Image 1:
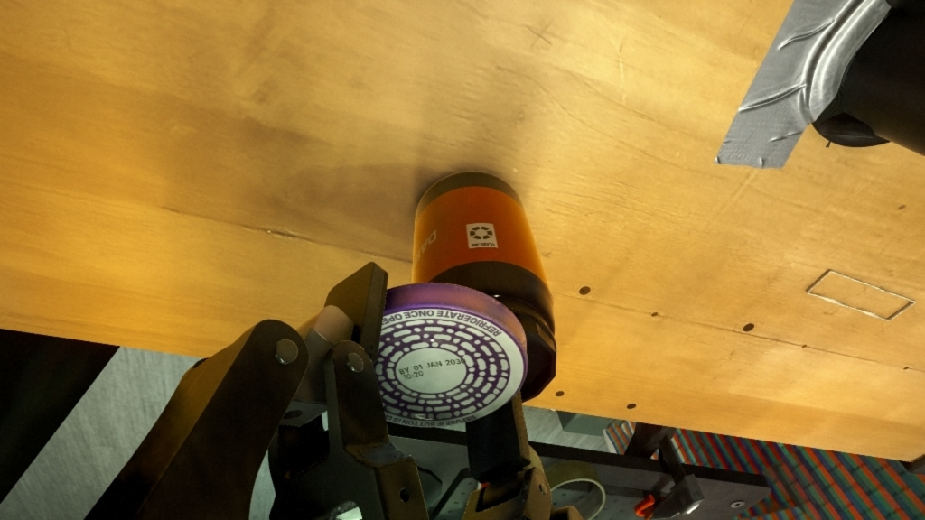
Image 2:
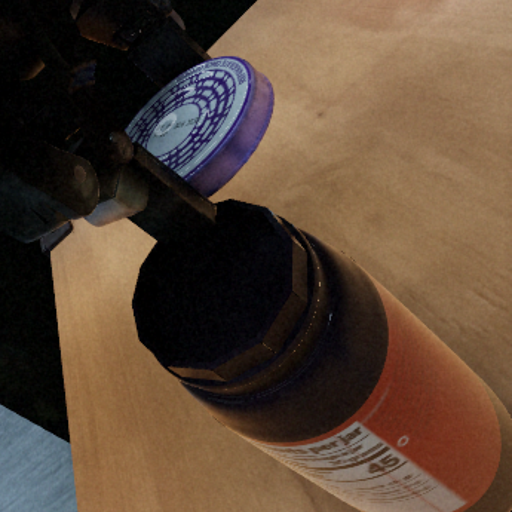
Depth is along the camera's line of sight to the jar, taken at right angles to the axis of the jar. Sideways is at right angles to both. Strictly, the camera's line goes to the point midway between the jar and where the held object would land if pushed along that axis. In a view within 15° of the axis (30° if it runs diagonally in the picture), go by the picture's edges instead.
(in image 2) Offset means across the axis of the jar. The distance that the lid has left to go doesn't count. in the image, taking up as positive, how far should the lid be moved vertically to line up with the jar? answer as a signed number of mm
-31.6 mm
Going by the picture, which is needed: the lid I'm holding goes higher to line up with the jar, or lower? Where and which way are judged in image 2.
lower
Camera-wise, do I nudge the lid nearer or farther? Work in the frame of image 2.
nearer
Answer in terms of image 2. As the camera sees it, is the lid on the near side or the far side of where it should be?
the far side
